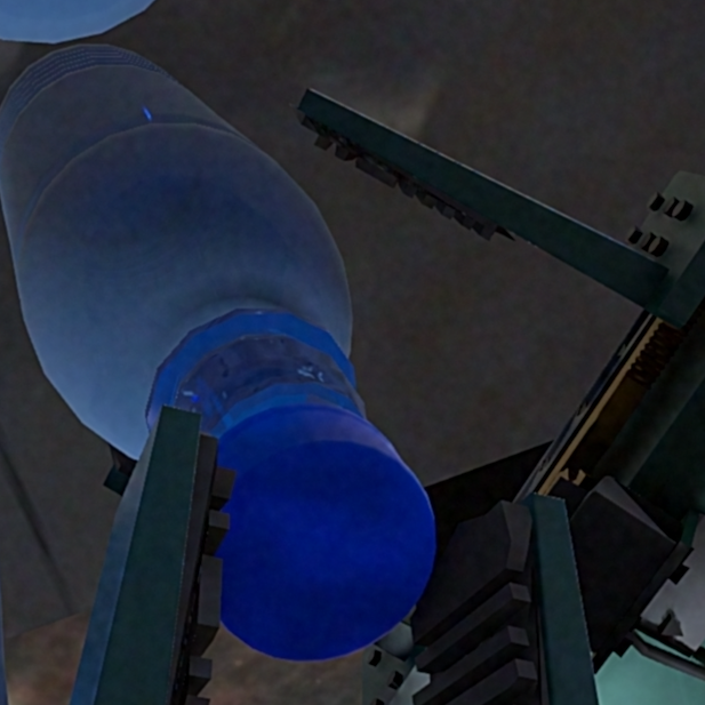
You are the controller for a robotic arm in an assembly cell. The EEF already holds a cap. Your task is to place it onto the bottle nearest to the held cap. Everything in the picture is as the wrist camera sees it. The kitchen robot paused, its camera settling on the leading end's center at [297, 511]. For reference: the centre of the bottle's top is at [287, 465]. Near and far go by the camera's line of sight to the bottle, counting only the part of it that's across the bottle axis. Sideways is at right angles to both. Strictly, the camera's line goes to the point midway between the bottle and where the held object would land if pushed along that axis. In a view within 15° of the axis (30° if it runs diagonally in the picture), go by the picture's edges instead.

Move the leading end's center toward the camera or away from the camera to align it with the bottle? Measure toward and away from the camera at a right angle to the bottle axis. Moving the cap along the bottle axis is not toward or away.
Toward
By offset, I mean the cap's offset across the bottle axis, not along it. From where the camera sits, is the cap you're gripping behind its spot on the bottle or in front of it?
Behind
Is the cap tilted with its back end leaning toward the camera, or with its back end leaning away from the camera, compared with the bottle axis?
Toward
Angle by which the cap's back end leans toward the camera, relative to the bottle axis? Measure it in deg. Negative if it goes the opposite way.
8
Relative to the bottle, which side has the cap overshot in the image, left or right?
Left
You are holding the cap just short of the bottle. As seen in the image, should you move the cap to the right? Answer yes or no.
Yes
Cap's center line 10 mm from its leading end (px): [317, 547]
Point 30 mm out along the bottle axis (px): [368, 601]
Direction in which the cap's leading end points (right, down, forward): [-0.24, -0.35, 0.91]
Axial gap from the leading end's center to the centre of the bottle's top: 6.9 mm
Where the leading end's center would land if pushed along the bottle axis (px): [281, 484]
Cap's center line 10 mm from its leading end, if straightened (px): [322, 555]
